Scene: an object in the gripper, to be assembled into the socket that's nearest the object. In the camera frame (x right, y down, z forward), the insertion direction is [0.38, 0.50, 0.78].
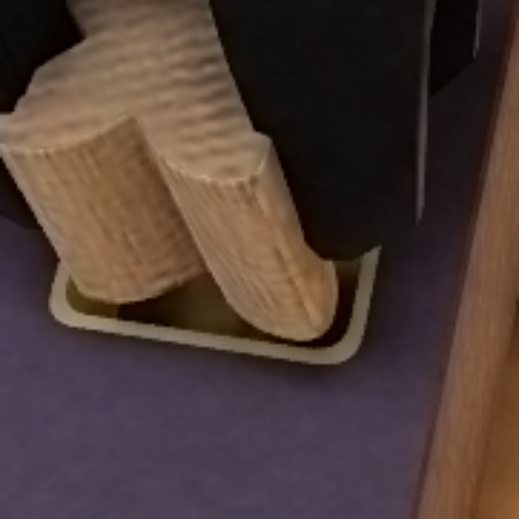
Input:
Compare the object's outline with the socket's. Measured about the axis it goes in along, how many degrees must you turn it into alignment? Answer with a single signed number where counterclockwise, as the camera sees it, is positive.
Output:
+4.6 degrees

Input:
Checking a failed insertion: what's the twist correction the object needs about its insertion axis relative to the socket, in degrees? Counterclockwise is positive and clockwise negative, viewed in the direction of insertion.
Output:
4.6°

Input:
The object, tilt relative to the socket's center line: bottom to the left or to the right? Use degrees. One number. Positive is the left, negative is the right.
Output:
-0.4

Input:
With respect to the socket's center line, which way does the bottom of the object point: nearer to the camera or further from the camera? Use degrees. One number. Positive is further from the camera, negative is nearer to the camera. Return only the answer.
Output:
-4.9

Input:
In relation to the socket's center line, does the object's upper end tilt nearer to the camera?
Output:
no

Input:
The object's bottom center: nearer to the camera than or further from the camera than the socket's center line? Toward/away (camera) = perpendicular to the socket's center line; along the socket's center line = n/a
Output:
nearer

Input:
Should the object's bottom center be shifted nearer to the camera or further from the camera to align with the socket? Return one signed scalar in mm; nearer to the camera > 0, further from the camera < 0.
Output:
-5.9

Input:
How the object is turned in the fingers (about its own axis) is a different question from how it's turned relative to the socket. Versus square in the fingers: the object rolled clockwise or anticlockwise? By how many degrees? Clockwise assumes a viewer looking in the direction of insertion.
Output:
3.1 degrees clockwise
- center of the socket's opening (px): [228, 204]
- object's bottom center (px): [235, 207]
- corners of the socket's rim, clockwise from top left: [127, 73], [402, 88], [343, 351], [56, 319]
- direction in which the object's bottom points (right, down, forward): [0.41, 0.56, 0.72]
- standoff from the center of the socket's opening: 8.2 mm
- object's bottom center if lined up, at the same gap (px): [209, 161]
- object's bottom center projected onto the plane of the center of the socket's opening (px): [254, 249]
